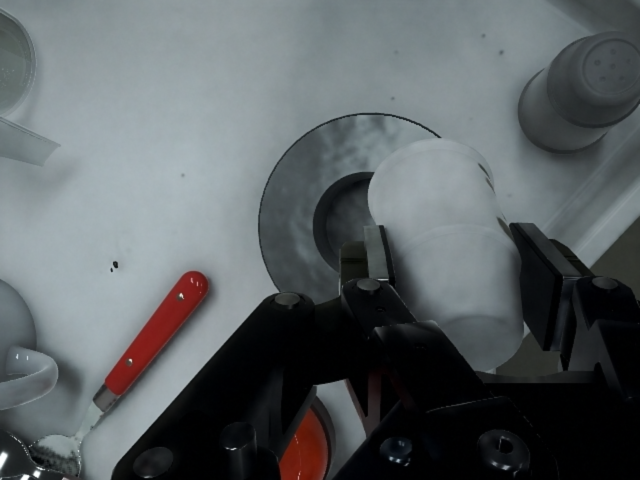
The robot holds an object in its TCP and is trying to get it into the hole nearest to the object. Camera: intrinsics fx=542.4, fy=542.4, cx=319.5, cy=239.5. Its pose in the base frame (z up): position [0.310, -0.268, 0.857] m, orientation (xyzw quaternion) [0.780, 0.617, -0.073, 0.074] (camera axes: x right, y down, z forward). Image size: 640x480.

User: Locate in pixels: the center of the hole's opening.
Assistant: (365, 226)

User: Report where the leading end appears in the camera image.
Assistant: (429, 192)

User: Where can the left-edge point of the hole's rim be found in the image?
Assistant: (312, 226)

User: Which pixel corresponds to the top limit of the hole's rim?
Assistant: (365, 171)

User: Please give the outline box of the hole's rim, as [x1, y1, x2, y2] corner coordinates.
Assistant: [312, 171, 421, 280]

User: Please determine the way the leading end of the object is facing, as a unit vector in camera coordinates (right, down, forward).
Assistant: [0.01, -0.62, 0.78]

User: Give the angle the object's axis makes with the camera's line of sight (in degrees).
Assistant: 35

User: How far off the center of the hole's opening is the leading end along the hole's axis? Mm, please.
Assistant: Can't tell exactly when looking along the axis: roughly 26 to 51 mm. A look from the side would settle it.

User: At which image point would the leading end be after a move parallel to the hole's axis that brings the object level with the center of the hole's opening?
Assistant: (430, 198)

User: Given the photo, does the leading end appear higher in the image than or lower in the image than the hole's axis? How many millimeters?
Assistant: 11.8 mm higher

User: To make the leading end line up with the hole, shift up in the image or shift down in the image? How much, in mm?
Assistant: 11.8 mm down

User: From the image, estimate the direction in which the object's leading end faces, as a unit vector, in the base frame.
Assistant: [-0.62, -0.01, -0.78]

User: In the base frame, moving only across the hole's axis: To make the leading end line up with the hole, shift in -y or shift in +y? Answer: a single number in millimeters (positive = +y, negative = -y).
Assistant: -29.1

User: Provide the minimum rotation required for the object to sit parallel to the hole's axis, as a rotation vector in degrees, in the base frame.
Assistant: [1, -39, 0]

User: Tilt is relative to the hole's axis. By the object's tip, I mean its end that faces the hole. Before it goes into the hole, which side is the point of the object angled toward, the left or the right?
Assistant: It's angled toward the left.

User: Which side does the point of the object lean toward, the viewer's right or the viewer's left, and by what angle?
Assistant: The viewer's left, 9°

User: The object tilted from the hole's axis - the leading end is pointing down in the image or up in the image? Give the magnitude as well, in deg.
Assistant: 37° up

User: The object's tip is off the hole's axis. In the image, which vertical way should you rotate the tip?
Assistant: Down

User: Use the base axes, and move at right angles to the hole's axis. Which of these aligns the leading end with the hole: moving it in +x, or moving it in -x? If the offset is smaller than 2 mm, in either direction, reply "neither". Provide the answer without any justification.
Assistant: +x

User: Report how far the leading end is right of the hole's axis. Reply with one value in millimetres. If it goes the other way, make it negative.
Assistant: 27.1

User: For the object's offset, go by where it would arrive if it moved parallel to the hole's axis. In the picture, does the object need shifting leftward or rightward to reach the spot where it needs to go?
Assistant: It needs shifting leftward.
